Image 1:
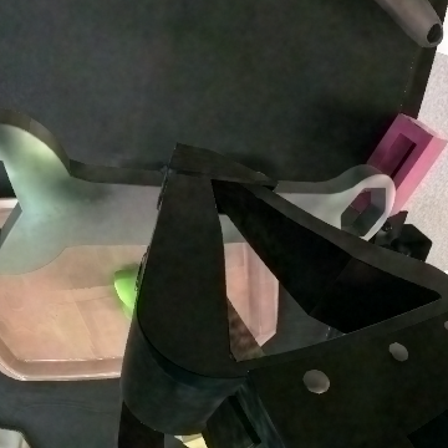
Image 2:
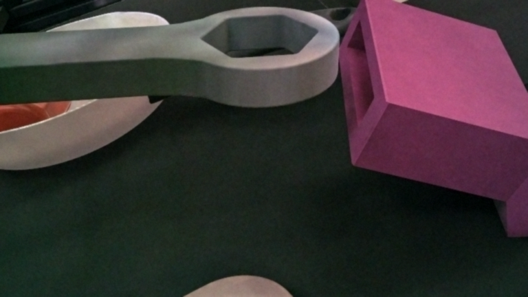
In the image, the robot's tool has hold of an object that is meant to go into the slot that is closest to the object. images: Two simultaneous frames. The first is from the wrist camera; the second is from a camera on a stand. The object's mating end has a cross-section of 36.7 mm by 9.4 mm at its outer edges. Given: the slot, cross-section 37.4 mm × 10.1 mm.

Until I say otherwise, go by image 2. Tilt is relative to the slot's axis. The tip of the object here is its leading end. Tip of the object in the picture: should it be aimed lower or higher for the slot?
lower
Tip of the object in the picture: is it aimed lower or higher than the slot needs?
higher
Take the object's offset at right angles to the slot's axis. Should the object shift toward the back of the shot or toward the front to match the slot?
Toward the back
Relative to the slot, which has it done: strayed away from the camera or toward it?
toward
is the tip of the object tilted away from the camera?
no
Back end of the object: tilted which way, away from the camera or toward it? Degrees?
Away from the camera, 2°
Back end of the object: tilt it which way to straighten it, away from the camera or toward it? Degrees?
Toward the camera, 2°
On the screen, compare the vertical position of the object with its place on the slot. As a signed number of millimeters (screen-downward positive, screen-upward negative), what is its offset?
-3.8 mm
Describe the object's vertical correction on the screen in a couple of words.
Move it down
